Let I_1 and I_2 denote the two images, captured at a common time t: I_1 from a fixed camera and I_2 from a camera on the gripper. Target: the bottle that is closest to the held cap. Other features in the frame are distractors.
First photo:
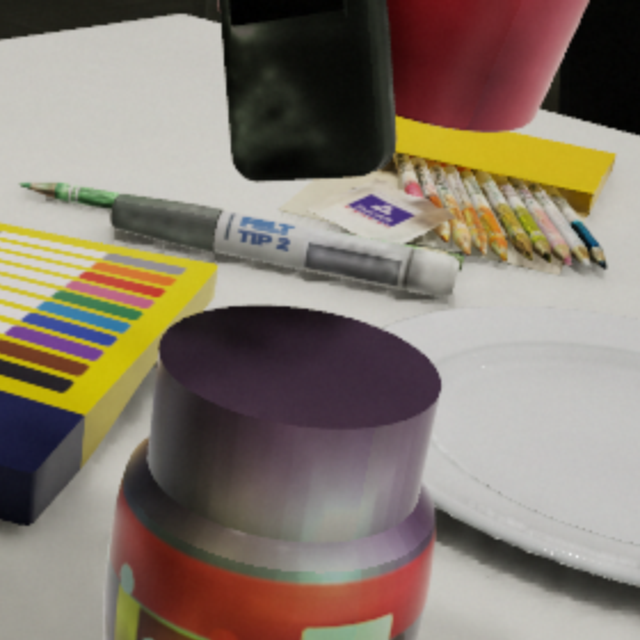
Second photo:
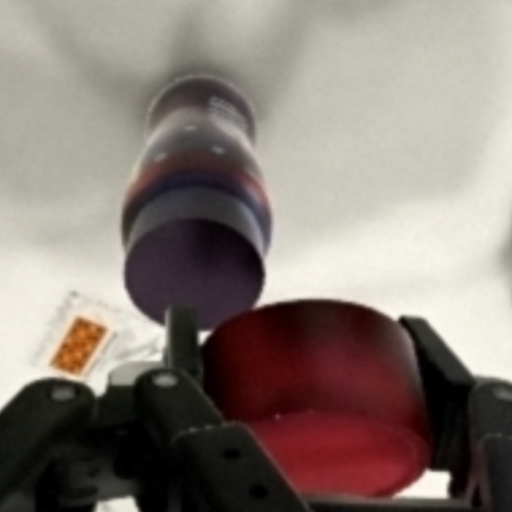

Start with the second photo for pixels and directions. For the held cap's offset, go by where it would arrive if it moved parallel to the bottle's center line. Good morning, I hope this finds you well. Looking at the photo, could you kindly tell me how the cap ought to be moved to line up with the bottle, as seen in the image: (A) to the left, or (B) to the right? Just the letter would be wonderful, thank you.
A

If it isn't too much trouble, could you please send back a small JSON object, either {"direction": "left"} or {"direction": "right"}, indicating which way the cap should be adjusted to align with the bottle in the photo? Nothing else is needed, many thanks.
{"direction": "left"}

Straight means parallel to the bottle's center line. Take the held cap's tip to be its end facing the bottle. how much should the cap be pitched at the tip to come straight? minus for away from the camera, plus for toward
-11.8°

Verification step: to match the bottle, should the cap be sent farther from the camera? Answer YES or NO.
YES

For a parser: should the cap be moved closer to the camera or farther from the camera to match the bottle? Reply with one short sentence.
It should be moved farther from the camera.

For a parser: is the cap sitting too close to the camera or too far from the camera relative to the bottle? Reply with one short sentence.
It is too close to the camera.

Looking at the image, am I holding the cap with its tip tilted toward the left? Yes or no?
No
